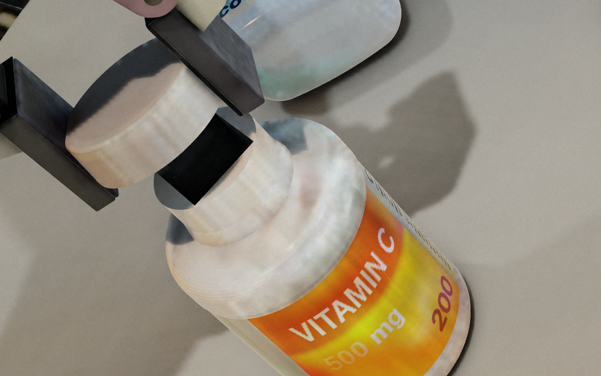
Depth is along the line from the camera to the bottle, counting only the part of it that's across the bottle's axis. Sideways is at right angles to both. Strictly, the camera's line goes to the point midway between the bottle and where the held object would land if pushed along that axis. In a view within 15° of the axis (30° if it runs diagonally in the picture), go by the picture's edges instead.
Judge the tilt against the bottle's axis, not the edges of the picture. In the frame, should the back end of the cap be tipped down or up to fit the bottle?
down

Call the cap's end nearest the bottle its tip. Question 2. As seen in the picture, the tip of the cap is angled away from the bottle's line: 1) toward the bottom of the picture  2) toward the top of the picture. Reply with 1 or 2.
1

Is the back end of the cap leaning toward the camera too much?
No

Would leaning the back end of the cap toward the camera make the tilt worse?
No

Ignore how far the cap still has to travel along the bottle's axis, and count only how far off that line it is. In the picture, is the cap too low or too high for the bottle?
It's too low in the picture.

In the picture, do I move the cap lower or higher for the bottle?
Move it higher in the picture.

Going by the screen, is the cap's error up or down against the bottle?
The error is down on the screen.
